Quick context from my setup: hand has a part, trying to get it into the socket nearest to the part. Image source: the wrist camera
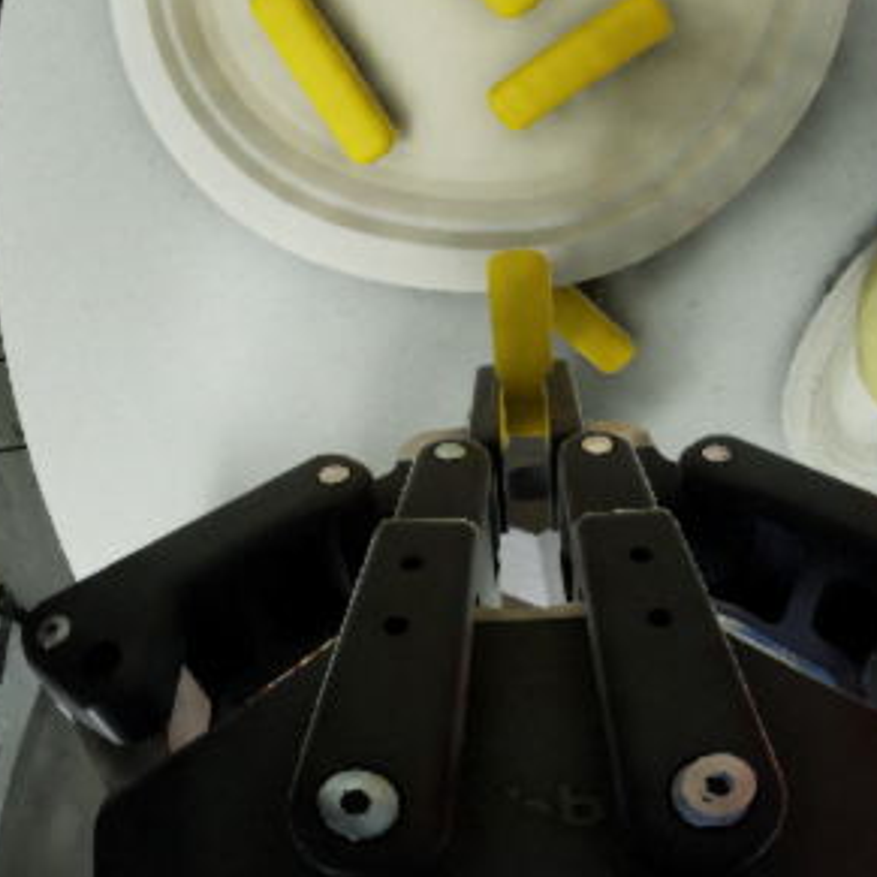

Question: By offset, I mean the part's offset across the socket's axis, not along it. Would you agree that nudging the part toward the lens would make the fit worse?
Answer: No

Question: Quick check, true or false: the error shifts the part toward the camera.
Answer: False

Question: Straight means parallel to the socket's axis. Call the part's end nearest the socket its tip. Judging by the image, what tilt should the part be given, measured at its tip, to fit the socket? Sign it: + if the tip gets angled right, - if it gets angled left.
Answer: 3.6°

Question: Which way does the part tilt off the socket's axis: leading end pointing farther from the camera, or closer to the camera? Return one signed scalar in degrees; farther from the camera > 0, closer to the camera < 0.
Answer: +0.9
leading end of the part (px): (527, 428)
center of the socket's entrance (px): (532, 482)
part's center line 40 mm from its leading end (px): (519, 280)
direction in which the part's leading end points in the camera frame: [0.03, 0.81, 0.58]
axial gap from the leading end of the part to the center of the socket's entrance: 12.1 mm
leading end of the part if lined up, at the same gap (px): (527, 448)
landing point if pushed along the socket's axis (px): (532, 462)
